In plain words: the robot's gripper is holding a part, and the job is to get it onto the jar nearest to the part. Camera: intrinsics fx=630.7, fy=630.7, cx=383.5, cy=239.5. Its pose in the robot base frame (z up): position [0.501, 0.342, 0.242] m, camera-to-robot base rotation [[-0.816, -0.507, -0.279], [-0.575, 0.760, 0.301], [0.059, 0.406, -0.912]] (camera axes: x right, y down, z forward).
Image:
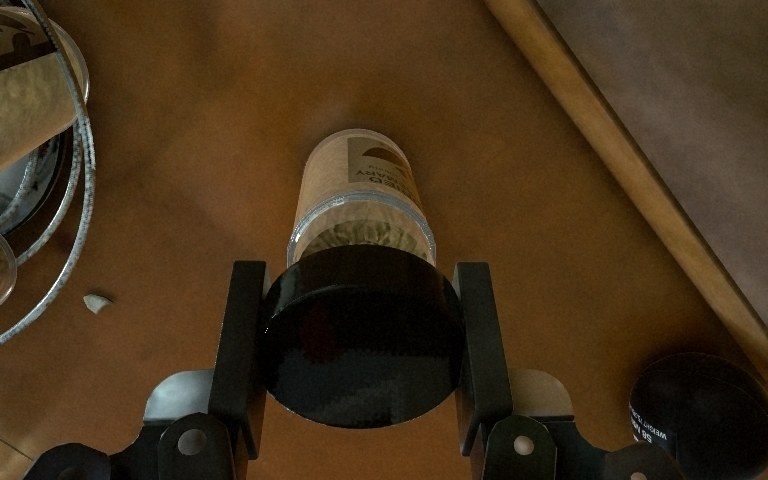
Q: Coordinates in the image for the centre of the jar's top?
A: (363, 282)
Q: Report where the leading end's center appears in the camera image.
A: (361, 322)
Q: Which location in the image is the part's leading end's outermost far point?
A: (366, 387)
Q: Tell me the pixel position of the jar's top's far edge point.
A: (367, 344)
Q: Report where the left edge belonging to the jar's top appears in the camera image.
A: (289, 287)
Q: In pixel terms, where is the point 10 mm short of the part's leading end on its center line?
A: (362, 355)
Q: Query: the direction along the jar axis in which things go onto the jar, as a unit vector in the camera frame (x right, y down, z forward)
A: [-0.06, -0.41, 0.91]
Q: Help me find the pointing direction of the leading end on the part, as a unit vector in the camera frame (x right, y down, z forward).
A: [-0.03, -0.60, 0.80]
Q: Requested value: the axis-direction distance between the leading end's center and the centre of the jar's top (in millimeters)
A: 32.3 mm
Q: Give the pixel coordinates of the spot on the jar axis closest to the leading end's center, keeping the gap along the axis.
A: (368, 349)
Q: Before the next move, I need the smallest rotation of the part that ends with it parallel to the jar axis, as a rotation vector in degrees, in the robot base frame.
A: [11, 6, 0]
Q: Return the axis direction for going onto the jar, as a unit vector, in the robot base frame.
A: [0.00, 0.00, -1.00]
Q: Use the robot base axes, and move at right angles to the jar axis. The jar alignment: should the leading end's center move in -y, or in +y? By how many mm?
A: +y, 5.1 mm
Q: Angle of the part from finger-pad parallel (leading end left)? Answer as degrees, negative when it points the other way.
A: 0
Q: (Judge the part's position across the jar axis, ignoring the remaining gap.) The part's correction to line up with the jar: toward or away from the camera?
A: Away
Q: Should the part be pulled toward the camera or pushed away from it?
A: pushed
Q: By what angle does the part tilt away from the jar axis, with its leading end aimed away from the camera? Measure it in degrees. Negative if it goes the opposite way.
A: -13
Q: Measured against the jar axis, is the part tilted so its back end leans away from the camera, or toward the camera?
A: Away
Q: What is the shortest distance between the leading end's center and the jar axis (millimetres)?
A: 7.3 mm
